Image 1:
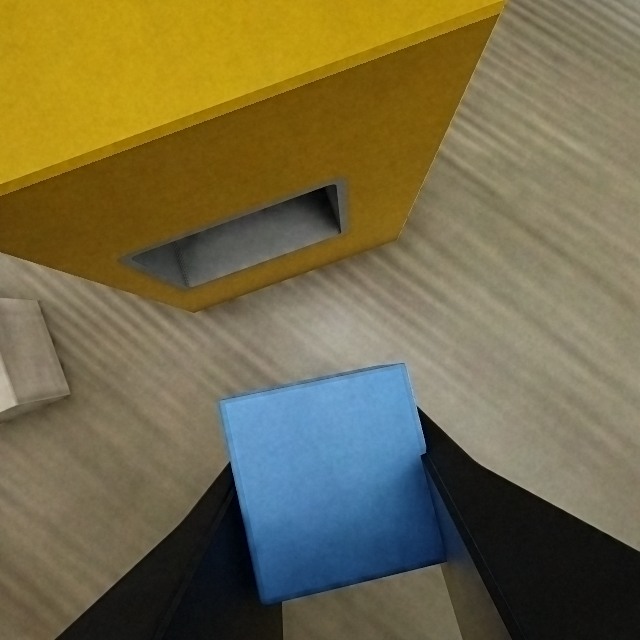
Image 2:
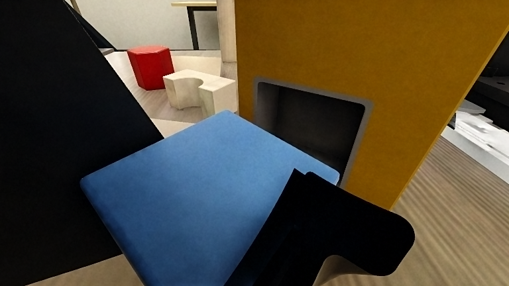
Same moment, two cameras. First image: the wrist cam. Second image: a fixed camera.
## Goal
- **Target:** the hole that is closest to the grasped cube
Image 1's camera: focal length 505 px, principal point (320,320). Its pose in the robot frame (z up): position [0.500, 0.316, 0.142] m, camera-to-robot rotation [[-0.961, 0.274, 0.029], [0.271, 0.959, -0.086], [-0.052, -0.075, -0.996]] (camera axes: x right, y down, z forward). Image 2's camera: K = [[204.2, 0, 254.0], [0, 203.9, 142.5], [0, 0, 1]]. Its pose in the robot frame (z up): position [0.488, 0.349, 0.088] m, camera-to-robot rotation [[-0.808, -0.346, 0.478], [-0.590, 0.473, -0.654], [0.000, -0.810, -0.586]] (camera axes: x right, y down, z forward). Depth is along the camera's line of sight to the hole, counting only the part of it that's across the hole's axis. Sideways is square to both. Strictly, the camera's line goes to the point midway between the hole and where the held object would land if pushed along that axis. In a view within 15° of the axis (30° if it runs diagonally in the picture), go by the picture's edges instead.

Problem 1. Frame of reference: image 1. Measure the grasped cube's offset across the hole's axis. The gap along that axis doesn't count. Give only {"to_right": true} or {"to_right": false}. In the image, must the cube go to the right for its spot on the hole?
{"to_right": false}
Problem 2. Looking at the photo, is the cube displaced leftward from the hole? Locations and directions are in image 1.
No
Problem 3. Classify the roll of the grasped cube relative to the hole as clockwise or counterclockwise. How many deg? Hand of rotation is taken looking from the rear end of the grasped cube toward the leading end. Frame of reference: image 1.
Clockwise, 6 deg
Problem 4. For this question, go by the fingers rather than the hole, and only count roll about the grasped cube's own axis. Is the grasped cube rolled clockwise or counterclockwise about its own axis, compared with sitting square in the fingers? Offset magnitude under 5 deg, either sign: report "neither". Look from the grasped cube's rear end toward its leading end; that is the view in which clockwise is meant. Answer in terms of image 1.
Clockwise
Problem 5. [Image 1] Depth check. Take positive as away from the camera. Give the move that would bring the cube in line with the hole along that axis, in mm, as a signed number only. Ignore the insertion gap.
+3.9
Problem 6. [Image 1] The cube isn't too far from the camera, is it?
No, it isn't.
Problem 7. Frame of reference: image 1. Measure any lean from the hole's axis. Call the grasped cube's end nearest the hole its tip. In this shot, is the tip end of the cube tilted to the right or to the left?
It's tilted to the right.
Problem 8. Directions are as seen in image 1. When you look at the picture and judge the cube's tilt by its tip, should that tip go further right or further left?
The tip should go further left.
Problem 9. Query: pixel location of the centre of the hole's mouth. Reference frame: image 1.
(252,243)
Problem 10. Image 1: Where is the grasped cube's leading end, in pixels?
(310,379)
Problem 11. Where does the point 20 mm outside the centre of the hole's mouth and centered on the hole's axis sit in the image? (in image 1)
(286,342)
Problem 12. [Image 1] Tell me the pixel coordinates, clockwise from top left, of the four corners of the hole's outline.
(126,258), (340,181), (340,233), (190,288)
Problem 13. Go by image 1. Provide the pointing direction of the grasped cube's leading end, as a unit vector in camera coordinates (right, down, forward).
[-0.20, -0.98, 0.10]
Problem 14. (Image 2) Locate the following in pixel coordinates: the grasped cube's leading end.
(266,179)
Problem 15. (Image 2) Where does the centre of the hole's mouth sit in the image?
(299,136)
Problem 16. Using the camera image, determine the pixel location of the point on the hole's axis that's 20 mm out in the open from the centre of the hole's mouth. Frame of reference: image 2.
(272,168)
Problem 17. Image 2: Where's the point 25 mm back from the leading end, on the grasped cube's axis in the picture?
(177,259)
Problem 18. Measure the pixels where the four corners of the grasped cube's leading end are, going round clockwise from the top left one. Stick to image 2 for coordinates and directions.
(224,106), (345,174), (305,247), (224,182)
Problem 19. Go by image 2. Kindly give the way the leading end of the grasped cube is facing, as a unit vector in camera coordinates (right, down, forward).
[0.65, -0.44, 0.62]
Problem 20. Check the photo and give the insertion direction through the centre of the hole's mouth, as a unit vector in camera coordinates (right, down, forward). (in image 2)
[0.53, -0.50, 0.69]
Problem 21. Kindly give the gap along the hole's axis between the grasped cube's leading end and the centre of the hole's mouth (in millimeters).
27.9 mm
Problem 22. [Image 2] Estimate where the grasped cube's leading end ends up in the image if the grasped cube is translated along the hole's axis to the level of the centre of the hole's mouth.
(306,129)
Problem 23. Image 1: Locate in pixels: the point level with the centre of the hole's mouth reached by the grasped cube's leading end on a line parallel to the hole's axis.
(260,235)
